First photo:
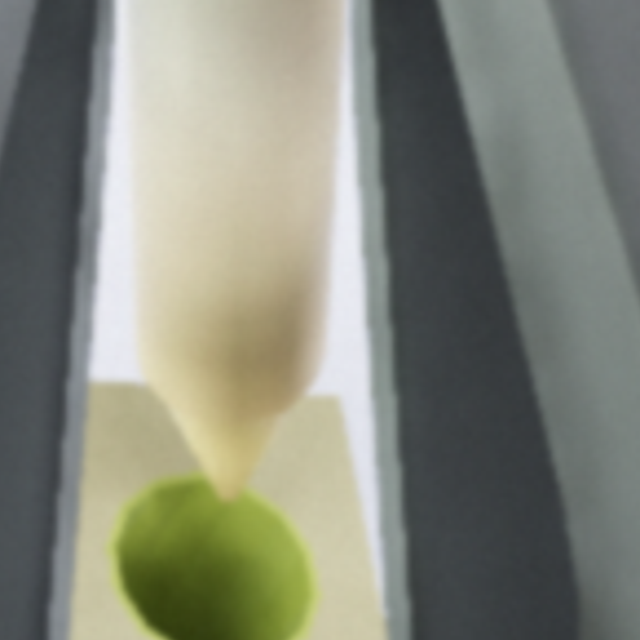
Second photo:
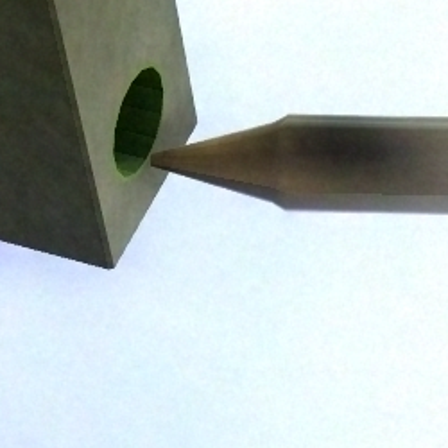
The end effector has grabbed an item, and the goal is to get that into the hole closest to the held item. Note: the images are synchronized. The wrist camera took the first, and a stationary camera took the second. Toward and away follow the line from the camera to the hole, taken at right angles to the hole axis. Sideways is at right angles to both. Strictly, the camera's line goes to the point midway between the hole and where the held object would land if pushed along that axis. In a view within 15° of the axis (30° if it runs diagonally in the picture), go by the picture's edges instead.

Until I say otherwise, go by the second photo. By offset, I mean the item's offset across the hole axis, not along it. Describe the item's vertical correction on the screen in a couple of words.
Move it up
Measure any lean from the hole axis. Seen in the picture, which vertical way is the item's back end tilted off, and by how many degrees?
Up, 13.0°
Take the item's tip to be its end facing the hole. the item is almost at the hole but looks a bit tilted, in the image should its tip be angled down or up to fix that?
its tip should be angled up.
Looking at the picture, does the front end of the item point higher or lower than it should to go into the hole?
lower
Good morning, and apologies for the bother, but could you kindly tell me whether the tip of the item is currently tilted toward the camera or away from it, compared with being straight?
Toward
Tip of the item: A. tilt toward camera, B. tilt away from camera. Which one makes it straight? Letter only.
B
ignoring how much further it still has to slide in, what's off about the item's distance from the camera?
it's too far
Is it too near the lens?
No
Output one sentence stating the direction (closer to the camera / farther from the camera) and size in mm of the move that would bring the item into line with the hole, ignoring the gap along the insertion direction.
Move it 2.6 mm closer to the camera.
